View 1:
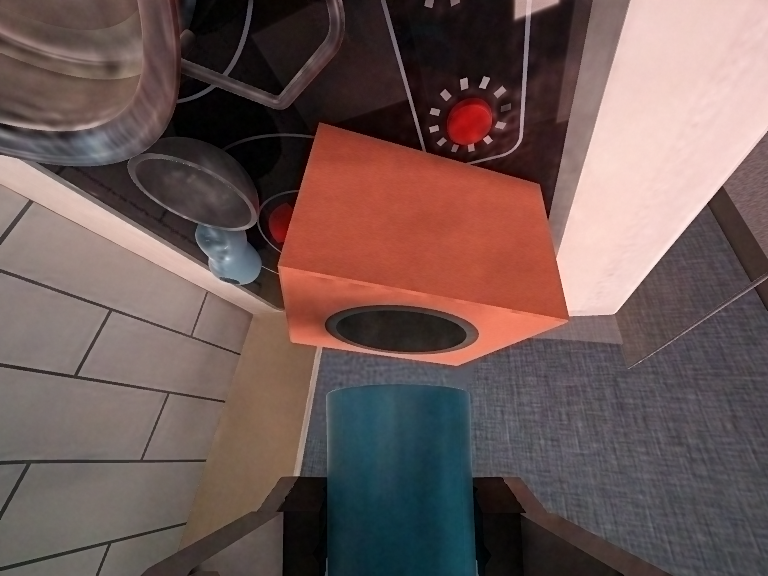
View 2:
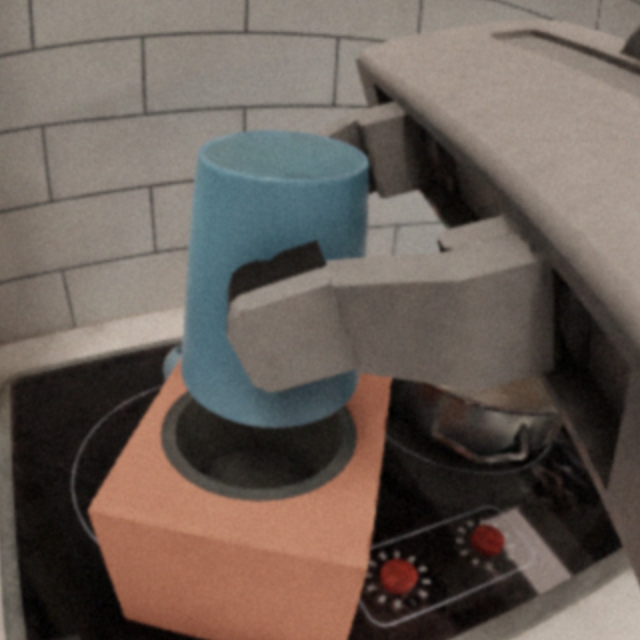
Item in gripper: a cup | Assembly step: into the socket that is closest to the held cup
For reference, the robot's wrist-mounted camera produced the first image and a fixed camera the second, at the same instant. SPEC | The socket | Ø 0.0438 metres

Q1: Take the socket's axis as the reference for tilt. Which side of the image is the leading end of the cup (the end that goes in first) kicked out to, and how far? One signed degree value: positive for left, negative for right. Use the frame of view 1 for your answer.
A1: 5°
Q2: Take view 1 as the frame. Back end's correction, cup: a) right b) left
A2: b
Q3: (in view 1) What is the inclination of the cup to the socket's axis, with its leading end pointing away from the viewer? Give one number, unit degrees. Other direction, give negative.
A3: +1
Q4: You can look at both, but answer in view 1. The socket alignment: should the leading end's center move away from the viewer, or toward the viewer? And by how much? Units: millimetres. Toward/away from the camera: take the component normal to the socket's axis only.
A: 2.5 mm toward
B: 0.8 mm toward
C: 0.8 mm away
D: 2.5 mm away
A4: D
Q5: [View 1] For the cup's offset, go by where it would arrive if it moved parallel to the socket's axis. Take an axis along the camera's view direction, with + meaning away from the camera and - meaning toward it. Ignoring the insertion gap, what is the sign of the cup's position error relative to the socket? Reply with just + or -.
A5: -
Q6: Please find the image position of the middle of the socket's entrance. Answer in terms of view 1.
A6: [400, 335]
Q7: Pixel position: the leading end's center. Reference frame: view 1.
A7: [397, 395]
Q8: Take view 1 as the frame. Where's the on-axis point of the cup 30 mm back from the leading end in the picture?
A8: [400, 520]
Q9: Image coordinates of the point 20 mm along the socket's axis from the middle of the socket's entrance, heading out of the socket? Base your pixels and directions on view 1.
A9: [396, 397]
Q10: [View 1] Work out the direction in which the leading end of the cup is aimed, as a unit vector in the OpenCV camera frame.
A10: [0.00, -0.88, 0.47]
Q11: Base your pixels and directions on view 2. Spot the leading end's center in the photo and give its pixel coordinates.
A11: [270, 364]
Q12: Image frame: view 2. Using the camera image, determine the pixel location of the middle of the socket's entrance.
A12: [259, 427]
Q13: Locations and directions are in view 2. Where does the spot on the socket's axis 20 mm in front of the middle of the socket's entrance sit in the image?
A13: [259, 363]
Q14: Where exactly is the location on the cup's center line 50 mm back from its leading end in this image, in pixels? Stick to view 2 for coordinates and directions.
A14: [282, 161]
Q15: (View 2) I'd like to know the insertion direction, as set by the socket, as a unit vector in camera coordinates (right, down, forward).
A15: [-0.04, 0.74, 0.67]
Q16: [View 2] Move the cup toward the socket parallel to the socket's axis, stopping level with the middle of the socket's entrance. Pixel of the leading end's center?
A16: [268, 427]
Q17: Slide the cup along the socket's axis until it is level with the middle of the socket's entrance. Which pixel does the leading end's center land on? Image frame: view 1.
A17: [401, 333]
